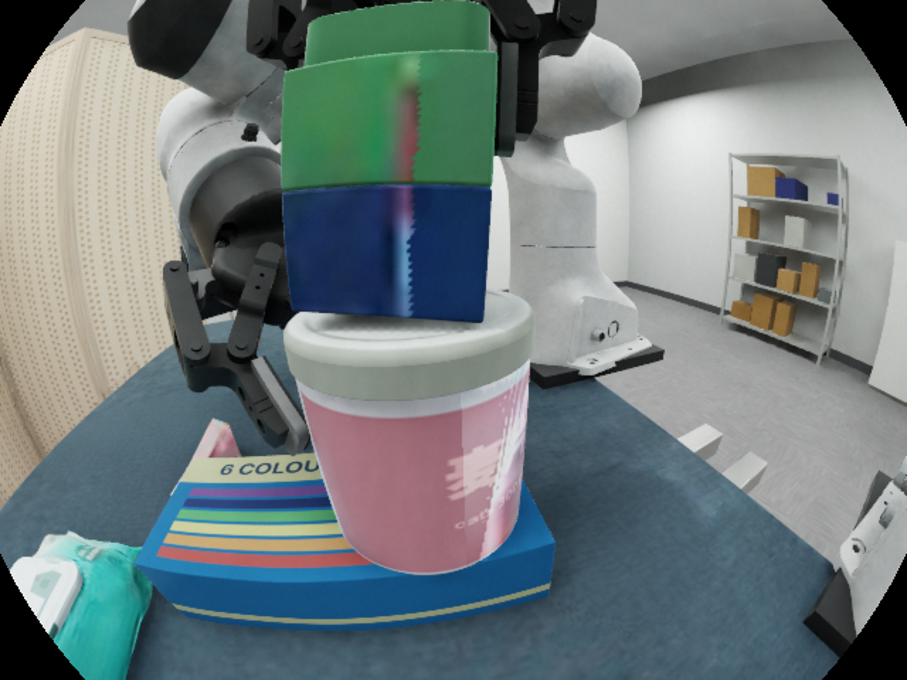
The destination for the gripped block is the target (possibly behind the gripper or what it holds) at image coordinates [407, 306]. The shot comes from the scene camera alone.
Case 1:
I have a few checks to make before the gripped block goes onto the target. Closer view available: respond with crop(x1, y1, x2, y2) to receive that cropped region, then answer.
crop(190, 0, 650, 460)
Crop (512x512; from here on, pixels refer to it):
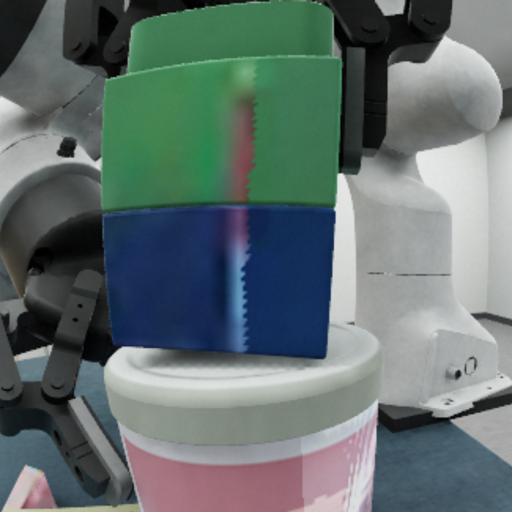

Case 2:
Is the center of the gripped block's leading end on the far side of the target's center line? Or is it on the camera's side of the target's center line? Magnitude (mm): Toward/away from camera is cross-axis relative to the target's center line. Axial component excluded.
Can't tell exactly from this view: somewhere between 2.0 mm to the camera's side and 8.0 mm to the far side. I'd look again from closer, or from another side.

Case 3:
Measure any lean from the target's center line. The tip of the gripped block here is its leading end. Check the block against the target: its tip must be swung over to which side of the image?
Right

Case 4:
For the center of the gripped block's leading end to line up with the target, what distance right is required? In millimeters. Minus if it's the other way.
+1.1

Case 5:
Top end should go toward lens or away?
away

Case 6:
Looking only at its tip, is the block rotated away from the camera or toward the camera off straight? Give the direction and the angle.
Away from the camera, 6.1°
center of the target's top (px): (241, 340)
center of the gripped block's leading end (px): (237, 321)
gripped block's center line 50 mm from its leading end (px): (238, 170)
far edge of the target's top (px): (239, 317)
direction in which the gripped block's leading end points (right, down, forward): [-0.04, 0.91, 0.42]
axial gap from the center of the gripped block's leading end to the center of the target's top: 6.8 mm
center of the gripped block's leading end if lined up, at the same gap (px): (240, 321)
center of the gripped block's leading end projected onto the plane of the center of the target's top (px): (238, 340)
